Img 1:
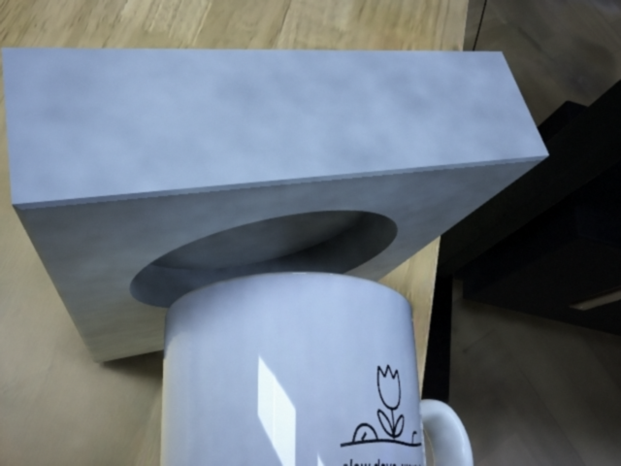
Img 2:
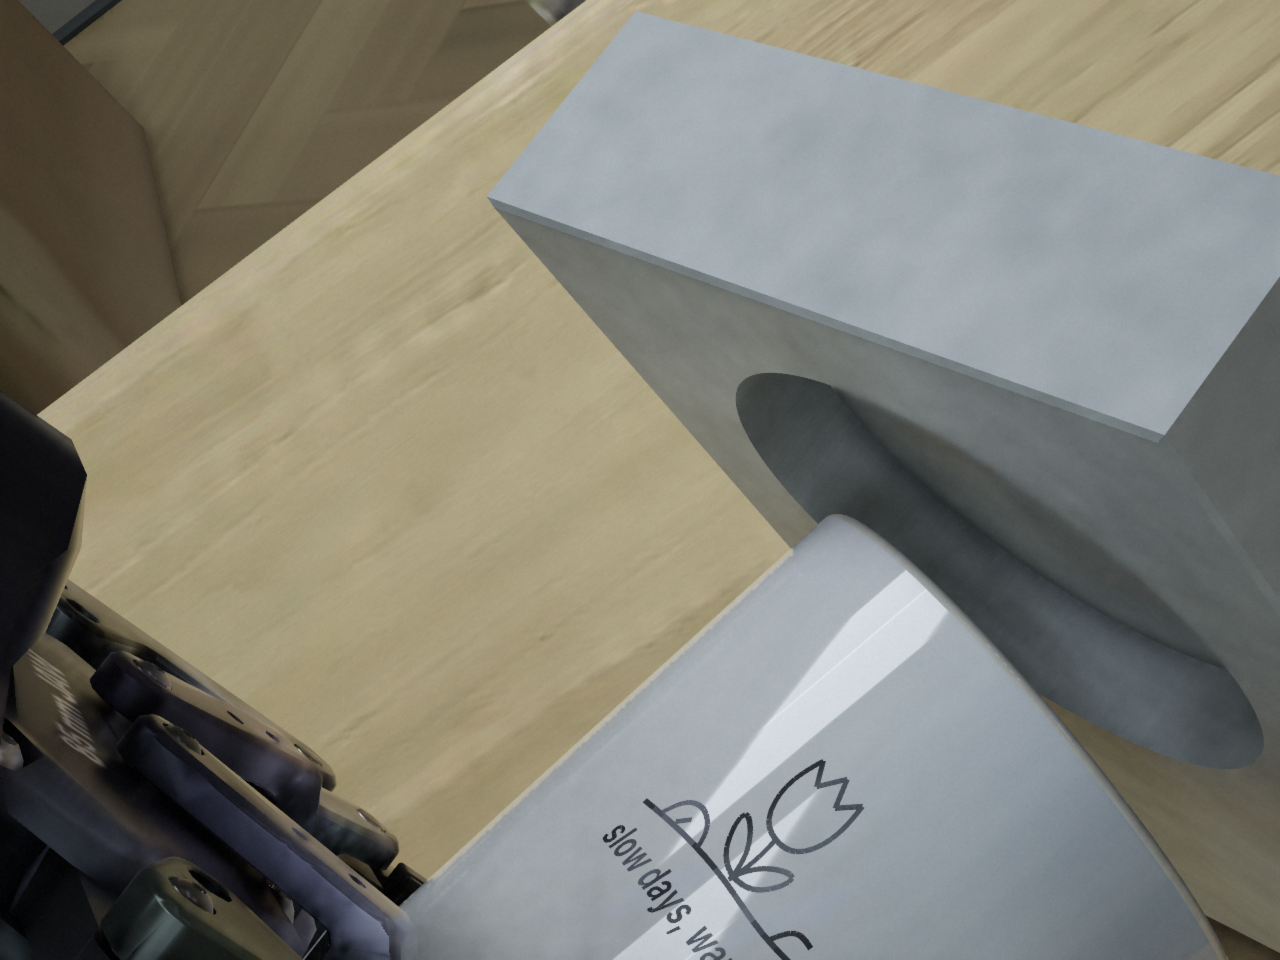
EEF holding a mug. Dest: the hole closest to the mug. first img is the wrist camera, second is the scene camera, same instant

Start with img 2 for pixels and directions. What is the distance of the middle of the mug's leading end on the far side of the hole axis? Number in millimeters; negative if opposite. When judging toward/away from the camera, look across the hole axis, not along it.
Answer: +7.9
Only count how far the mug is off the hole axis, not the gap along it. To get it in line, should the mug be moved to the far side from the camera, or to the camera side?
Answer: To the camera side, 7.9 mm.
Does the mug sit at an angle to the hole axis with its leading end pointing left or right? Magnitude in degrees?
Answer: 14° right
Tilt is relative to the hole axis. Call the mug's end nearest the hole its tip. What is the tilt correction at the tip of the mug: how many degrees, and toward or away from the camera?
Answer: 5° away from the camera
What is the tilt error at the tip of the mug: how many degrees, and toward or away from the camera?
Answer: 5° toward the camera
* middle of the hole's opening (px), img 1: (269, 267)
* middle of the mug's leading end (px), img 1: (290, 320)
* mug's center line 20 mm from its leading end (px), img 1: (291, 377)
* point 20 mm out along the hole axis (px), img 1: (283, 327)
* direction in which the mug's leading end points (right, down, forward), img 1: [-0.05, -0.87, 0.49]
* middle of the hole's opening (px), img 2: (991, 575)
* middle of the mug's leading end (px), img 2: (1029, 750)
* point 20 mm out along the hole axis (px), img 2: (906, 691)
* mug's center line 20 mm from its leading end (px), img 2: (916, 843)
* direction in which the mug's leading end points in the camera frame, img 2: [0.78, -0.62, 0.09]
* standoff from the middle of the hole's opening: 14.9 mm
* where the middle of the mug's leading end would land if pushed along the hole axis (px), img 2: (1091, 664)
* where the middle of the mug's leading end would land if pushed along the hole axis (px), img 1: (280, 280)
